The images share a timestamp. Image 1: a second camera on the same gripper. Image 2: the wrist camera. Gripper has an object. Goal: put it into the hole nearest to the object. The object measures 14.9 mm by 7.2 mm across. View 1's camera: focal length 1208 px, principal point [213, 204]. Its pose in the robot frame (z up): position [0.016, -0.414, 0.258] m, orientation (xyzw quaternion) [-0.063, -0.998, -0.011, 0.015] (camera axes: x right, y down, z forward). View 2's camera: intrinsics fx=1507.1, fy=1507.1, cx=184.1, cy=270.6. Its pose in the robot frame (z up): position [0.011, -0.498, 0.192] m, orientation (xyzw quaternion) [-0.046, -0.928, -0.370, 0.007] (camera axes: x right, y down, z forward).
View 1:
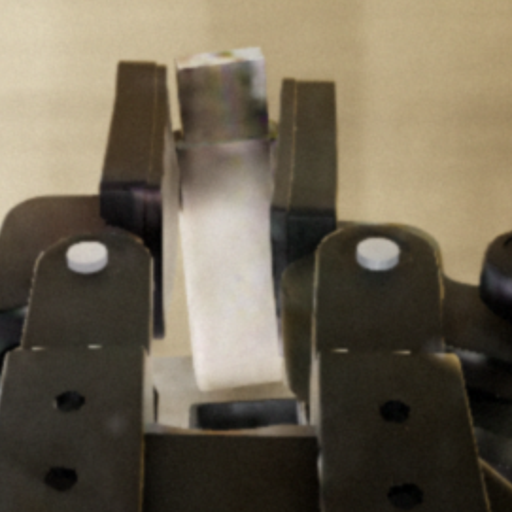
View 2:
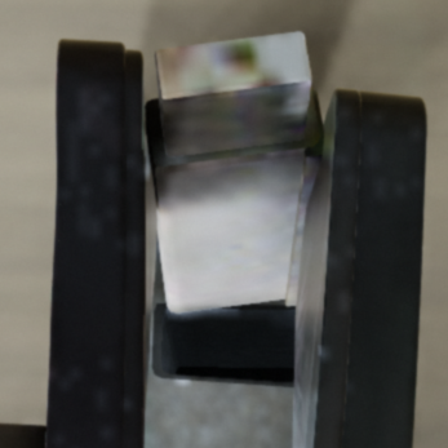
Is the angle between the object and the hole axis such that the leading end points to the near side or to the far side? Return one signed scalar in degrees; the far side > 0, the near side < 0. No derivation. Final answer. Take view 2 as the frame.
-1.8

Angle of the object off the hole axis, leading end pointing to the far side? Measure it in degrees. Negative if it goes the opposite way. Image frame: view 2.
-1.8

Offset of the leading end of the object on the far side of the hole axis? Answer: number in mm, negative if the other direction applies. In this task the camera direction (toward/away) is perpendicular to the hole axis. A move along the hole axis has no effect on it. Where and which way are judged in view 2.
+6

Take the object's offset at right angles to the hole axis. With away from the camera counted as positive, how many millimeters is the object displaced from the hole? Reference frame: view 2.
6 mm

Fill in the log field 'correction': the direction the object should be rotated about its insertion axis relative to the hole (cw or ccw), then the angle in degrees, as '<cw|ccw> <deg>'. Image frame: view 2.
cw 9.1

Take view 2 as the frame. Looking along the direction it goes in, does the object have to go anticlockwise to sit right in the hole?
No

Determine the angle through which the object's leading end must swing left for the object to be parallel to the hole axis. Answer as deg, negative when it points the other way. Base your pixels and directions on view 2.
-1.4

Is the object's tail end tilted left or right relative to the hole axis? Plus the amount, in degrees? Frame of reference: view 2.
Right, 1.4°

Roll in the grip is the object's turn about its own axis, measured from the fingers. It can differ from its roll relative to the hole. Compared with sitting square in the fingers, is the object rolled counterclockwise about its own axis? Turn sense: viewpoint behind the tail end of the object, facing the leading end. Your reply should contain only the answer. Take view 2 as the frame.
Yes
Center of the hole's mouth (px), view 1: [248, 420]
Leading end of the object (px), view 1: [244, 377]
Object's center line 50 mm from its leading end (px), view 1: [222, 80]
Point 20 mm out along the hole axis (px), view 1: [237, 314]
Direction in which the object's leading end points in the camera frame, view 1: [0.07, 0.87, 0.49]
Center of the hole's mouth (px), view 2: [233, 345]
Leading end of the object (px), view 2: [231, 283]
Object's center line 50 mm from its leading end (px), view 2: [235, 85]
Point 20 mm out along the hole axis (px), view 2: [230, 295]
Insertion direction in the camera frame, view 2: [0.05, 0.29, 0.96]
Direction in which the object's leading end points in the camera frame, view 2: [0.02, 0.32, 0.95]
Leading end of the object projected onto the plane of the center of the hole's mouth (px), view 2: [232, 291]
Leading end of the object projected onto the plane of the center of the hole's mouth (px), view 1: [246, 394]
